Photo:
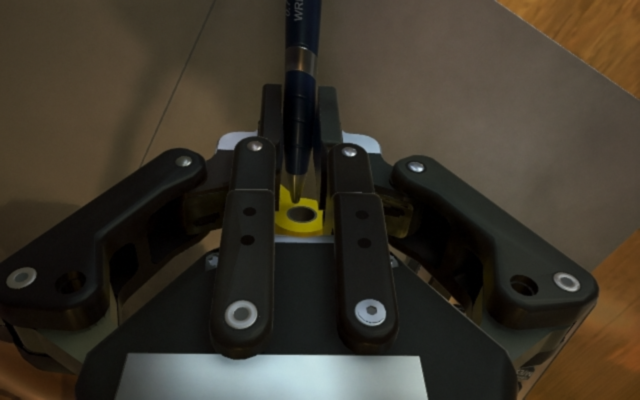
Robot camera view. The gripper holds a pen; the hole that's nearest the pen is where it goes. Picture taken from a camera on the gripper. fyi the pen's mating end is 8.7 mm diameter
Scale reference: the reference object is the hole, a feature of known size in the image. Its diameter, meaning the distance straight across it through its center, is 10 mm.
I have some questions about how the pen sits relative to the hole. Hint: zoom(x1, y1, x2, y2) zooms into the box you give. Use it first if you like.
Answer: zoom(260, 130, 370, 240)
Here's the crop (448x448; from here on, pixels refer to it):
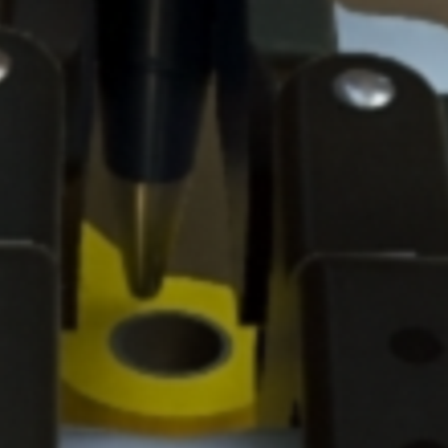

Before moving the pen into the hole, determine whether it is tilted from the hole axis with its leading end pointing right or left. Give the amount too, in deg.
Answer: 0°

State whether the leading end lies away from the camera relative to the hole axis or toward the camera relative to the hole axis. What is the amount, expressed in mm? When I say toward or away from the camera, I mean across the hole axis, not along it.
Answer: away, 3.8 mm

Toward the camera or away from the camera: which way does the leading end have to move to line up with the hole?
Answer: toward

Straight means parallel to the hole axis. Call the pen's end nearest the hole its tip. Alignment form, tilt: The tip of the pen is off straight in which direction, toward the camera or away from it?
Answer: The tip is off straight by 4° away from the camera.
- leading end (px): (143,293)
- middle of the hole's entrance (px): (170,343)
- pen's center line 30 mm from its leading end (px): (155,14)
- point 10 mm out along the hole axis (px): (176,252)
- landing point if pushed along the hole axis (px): (142,319)
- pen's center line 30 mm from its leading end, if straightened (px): (158,2)
